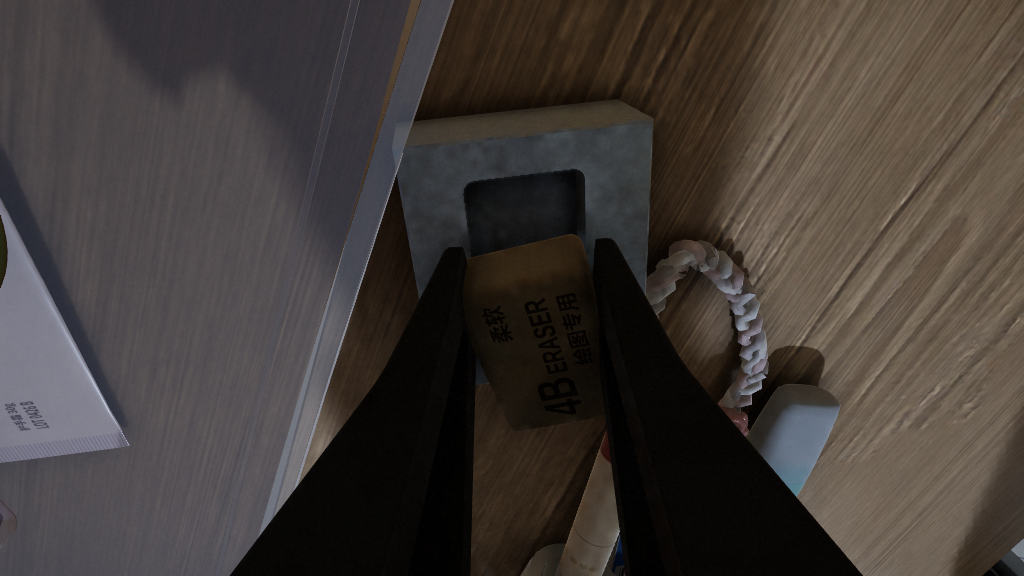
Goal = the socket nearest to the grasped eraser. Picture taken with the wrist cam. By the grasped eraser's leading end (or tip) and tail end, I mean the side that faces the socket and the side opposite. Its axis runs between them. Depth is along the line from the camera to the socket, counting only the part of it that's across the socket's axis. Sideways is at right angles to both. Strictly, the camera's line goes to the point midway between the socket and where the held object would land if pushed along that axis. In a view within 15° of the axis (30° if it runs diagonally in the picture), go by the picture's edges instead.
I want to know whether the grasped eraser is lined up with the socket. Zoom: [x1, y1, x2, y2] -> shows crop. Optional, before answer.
[370, 40, 770, 440]
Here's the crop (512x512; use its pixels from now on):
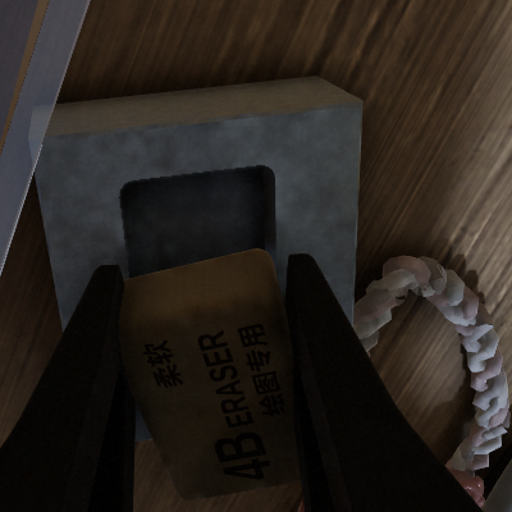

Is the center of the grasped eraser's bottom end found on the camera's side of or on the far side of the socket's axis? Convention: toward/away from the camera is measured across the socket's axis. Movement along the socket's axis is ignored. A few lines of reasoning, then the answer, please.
Leading end at (220, 355), socket at (204, 283)
Gap along the axis ≈ 12.0 mm
Pushed straight in, it lands at (207, 321)
Its miss has a component of 36.8 px away from the camera
Scale that way ≈ 4.91 px/mm
Offset = 36.8 / 4.91 = 7.5 mm
So: Far side

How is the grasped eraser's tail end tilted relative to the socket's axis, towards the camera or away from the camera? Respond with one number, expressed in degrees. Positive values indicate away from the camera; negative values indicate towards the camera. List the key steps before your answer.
Leading end at (220, 355)
10 mm back along its center line: (221, 396)
If it were straight, that would be at (232, 388)
The difference has a component of 4.1 px away from the camera
At about 5.26 px/mm, that's 4.1 / 5.26 = 0.8 mm
Its tail end leans asin(0.8 / 10) = 5° that way, so its leading end points towards the camera
So: 5

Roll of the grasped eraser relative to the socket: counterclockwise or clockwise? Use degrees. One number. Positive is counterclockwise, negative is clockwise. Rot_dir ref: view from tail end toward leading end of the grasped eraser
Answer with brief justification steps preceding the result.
Across its leading end, its midline runs from (149, 370) to (293, 340)
Matched to the socket, that would run from (146, 358) to (294, 352)
So it's rolled about 13° counterclockwise
So: 13

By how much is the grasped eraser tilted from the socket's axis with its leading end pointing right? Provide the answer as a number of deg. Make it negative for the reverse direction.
12

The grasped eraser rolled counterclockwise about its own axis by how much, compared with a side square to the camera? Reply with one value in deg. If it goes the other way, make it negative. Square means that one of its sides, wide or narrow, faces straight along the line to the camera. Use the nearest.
13
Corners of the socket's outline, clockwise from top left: (117, 182), (275, 163), (277, 368), (143, 387)
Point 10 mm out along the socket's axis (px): (215, 309)
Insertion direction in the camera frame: [-0.15, -0.47, 0.87]
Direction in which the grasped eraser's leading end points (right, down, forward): [0.02, -0.59, 0.80]
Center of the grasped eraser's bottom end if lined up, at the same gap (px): (217, 314)
